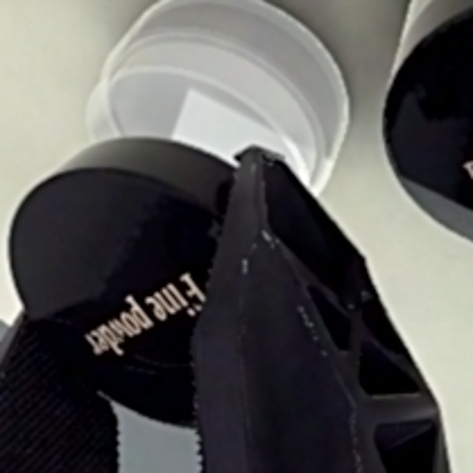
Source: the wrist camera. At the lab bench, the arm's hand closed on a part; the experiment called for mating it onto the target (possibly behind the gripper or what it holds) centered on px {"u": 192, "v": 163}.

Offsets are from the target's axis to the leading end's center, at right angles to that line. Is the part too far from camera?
No
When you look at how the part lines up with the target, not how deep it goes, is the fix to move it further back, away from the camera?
Yes
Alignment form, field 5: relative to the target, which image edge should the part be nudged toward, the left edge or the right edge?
Left edge
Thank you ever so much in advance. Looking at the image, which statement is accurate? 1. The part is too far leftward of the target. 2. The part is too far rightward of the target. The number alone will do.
2
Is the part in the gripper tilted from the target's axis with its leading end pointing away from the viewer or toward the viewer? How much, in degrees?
Away, 16.3°
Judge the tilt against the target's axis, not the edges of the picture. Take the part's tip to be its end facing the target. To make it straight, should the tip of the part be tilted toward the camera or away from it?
The tip should be tilted 16.3° toward the camera.
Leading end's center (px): (173, 276)
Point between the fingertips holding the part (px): (142, 230)
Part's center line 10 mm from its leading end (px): (144, 313)
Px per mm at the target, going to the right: 5.1
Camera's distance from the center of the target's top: 12.5 cm
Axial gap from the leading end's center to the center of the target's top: 26.3 mm
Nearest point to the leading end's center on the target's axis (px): (129, 267)
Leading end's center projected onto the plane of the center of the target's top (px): (232, 166)
